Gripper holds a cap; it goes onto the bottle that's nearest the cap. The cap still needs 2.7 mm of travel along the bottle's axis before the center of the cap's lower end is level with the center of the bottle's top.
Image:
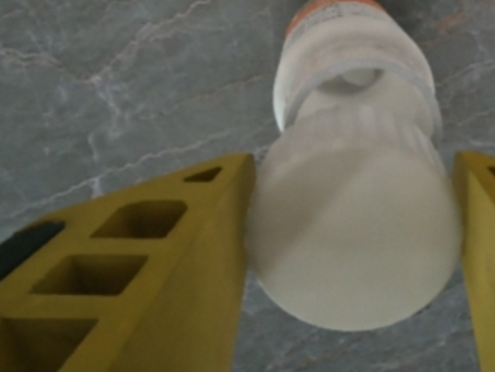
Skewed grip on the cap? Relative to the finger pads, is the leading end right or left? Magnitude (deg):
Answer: 2° left
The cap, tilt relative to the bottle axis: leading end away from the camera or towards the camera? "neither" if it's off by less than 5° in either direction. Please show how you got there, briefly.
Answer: Leading end at x=352, y=193
10 mm back along its center line: x=353, y=223
If it were straight, that would be at x=356, y=223
The difference has a component of 0.0 px towards the camera
At about 4.52 px/mm, that's 0.0 / 4.52 = 0.0 mm
Its rear end leans asin(0.0 / 10) = 0° that way
Answer: neither
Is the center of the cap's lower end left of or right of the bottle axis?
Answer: left
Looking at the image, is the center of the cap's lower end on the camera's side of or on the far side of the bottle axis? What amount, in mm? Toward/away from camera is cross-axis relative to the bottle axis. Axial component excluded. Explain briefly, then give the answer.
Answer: Leading end at x=352, y=193, bottle at x=364, y=135
Gap along the axis ≈ 2.7 mm
Pushed straight on, it lands at x=351, y=186
Its miss has a component of 46.7 px away from the camera
Scale that way ≈ 4.1 px/mm
Offset = 46.7 / 4.1 = 11.4 mm
Answer: 11.4 mm to the far side
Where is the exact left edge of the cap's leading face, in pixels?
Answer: x=258, y=208
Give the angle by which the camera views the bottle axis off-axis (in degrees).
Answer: 27
